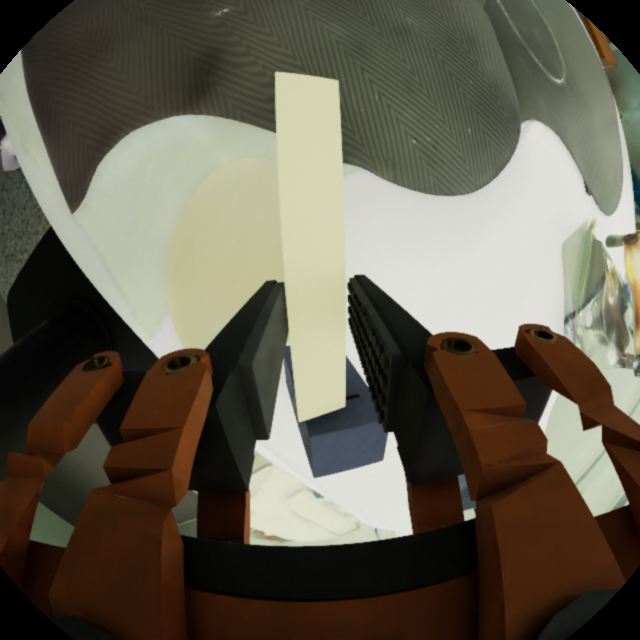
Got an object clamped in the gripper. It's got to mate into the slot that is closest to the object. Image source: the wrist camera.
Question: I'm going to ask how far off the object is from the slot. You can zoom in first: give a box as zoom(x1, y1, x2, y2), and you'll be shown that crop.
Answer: zoom(180, 200, 470, 490)
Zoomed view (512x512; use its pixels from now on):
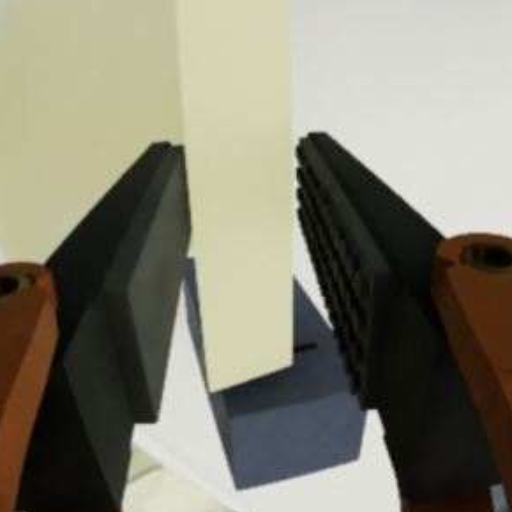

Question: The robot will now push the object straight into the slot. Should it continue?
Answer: No. Twist the object 11° clockwise, as seen from its tail end. Move the object 8 mm right and 15 mm away from the camera. Then guide it straight in.

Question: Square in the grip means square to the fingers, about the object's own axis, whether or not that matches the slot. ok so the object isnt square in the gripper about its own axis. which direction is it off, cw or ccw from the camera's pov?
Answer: ccw

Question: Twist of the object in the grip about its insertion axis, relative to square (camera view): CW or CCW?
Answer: CCW
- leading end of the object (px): (251, 378)
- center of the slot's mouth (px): (277, 353)
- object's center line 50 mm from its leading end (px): (243, 210)
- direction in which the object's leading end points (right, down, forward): [0.04, 0.92, 0.38]
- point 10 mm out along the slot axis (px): (277, 327)
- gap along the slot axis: 3 mm
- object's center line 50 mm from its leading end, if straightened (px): (245, 210)
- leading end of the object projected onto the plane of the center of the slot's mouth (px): (251, 387)
